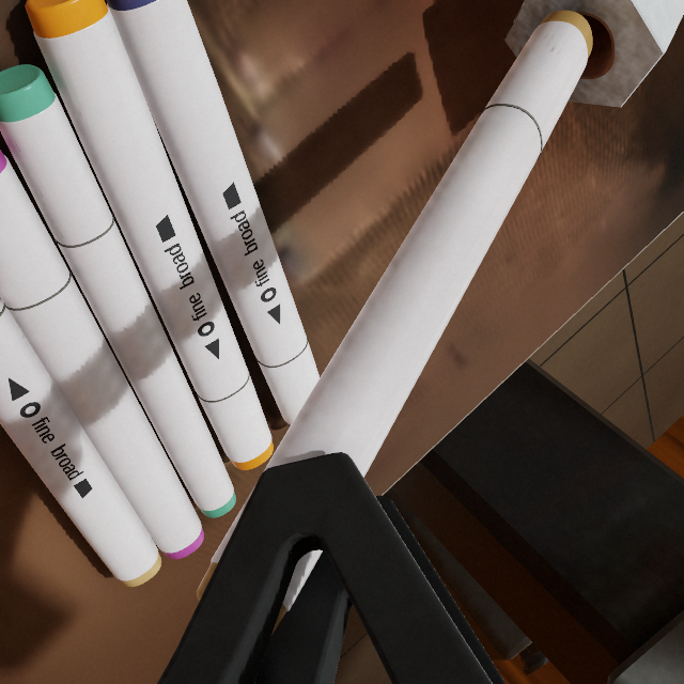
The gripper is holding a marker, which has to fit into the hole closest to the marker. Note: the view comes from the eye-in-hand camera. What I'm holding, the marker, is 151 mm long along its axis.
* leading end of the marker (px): (567, 35)
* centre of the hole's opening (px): (580, 46)
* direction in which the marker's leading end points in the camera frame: [0.47, -0.76, 0.45]
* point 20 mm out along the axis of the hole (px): (551, 99)
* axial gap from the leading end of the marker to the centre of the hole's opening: 5.0 mm
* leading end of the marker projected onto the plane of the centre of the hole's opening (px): (575, 23)

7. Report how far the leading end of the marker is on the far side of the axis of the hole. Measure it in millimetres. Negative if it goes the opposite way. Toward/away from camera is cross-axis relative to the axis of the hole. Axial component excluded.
-5.2

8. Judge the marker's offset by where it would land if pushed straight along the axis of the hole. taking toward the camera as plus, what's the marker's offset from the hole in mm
+5.2 mm

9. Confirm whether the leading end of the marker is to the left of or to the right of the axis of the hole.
left

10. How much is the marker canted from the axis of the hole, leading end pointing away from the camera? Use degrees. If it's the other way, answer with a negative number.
1
